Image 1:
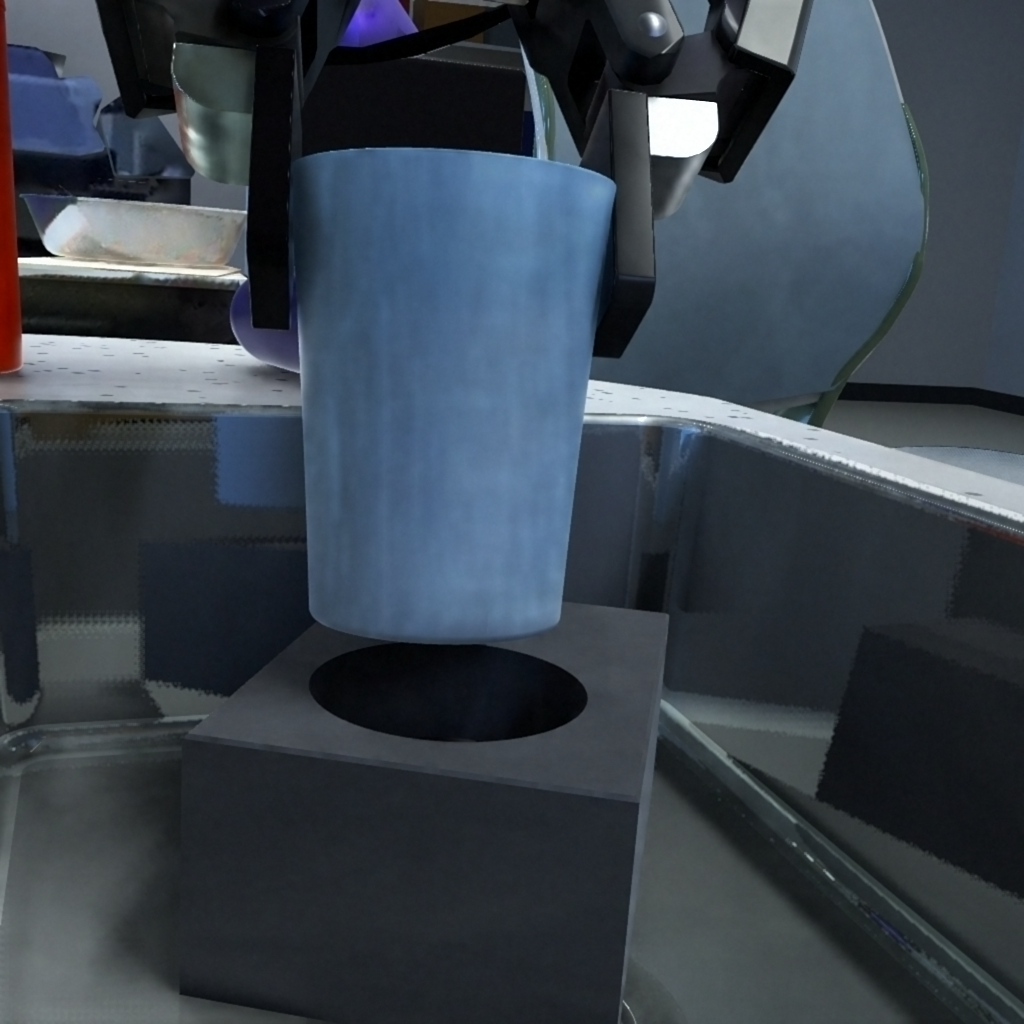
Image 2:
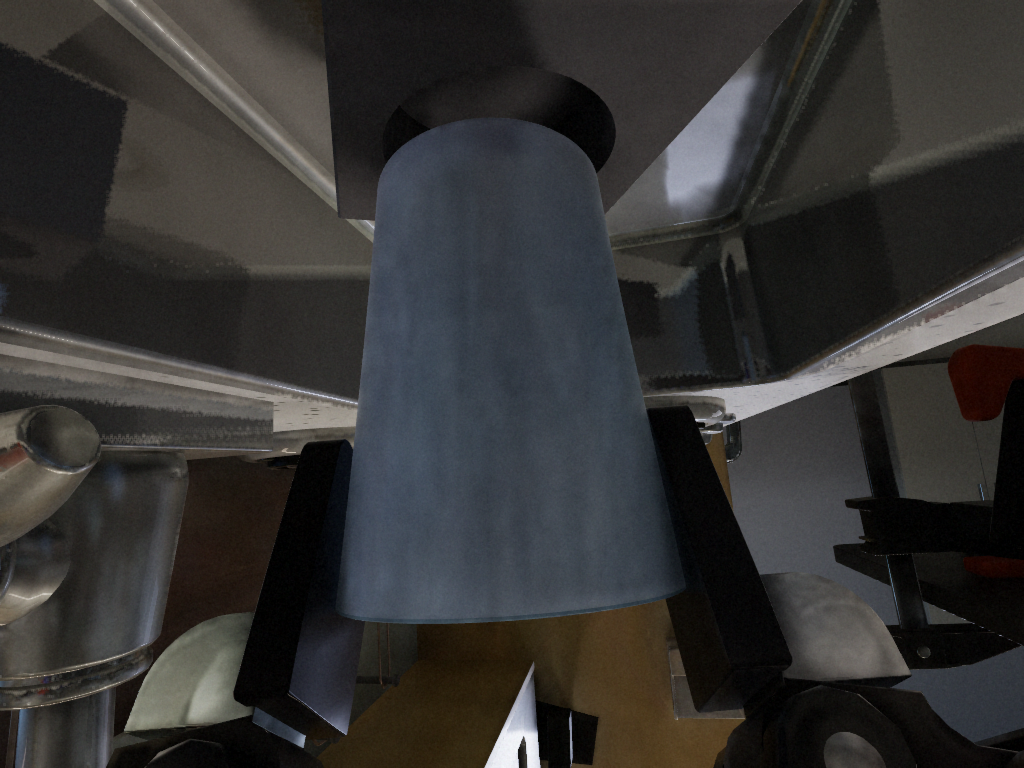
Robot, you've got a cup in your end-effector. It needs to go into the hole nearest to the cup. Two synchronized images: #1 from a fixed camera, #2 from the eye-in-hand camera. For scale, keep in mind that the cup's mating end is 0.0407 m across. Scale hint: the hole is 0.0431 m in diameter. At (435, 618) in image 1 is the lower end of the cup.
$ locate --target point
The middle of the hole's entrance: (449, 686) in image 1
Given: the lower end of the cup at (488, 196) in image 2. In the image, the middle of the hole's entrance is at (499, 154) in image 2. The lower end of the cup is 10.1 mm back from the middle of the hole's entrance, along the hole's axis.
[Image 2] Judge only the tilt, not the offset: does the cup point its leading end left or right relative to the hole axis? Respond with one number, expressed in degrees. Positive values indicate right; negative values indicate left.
0.3
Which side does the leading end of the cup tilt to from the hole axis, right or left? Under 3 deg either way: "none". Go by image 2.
none
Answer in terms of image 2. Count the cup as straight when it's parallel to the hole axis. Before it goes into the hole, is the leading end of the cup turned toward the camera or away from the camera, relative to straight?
away
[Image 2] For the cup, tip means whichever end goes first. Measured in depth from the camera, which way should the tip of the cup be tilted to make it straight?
Toward the camera
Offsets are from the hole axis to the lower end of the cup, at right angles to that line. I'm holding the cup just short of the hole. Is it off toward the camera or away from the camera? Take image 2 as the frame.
It's off toward the camera.
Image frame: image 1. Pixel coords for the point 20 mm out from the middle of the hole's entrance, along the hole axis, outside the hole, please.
(456, 561)
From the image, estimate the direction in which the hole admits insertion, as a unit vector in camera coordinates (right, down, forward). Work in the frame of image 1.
[-0.07, 0.97, 0.21]
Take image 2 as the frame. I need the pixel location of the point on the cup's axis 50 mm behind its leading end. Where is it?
(505, 476)
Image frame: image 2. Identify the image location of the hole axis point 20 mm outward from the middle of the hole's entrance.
(507, 253)
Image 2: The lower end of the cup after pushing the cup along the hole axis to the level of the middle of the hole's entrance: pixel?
(485, 145)
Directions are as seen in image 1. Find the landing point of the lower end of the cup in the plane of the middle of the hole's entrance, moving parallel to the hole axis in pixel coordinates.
(431, 679)
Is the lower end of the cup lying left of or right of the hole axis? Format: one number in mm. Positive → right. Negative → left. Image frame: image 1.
-2.8
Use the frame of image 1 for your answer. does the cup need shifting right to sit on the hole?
yes
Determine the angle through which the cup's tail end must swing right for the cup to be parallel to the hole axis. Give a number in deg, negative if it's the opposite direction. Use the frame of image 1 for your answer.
0.8
